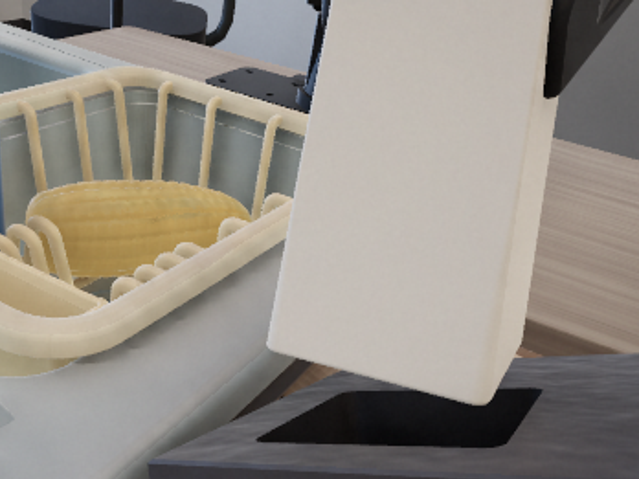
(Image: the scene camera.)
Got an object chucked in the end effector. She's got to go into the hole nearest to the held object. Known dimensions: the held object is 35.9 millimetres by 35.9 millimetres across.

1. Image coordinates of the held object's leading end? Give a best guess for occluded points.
(399, 348)

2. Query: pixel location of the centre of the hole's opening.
(405, 413)

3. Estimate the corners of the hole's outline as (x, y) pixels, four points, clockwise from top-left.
(249, 442), (343, 391), (545, 387), (503, 448)

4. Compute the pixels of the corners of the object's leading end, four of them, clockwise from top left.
(260, 355), (340, 301), (522, 342), (484, 418)

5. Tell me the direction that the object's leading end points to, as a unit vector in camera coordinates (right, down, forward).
[-0.07, 0.92, 0.39]

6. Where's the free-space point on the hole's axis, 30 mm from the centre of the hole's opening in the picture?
(387, 242)

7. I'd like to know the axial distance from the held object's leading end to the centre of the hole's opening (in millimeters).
11.6

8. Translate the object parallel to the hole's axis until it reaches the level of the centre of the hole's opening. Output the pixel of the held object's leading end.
(405, 413)

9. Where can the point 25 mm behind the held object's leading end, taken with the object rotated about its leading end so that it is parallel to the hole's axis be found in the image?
(384, 203)

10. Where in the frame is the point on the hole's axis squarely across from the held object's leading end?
(398, 348)

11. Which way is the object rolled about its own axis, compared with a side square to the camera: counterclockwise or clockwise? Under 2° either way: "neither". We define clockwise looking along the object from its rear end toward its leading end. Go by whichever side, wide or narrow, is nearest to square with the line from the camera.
clockwise

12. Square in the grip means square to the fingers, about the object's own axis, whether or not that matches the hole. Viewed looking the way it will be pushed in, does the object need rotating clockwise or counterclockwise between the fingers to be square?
clockwise

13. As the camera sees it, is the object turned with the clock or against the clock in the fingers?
against

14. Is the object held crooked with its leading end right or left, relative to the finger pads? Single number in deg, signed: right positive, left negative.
-2

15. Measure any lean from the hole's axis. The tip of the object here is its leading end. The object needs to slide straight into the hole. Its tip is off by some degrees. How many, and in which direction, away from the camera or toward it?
14 degrees, away from the camera.

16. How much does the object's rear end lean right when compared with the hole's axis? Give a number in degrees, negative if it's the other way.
14

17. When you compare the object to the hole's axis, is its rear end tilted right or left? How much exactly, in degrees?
14° right
